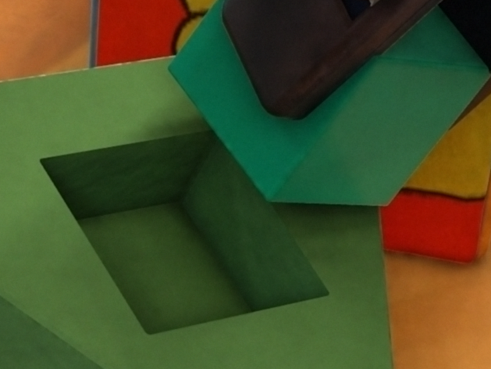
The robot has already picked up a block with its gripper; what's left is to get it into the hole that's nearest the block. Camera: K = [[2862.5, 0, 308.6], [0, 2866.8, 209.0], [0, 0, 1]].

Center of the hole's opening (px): (185, 227)
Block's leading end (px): (277, 138)
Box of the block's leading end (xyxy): [164, 68, 387, 207]
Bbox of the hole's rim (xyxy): [37, 128, 331, 335]
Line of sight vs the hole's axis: 48°
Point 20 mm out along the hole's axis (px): (235, 139)
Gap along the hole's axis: 9.0 mm
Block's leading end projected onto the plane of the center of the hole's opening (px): (255, 177)

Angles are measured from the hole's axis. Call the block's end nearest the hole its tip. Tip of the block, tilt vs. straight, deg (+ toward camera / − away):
14°

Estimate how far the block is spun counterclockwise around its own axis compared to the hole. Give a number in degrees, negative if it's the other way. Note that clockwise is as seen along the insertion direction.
1

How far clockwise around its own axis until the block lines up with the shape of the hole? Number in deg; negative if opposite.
1

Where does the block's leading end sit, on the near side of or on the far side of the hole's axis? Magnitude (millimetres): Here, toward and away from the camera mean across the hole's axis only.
Far side, 18.2 mm

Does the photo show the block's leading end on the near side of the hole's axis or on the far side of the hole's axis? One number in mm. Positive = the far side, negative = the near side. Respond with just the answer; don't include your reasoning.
18.2

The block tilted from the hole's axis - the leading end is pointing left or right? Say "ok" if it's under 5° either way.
Left

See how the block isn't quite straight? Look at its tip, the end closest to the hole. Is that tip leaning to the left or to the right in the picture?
Left
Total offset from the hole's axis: 19.0 mm
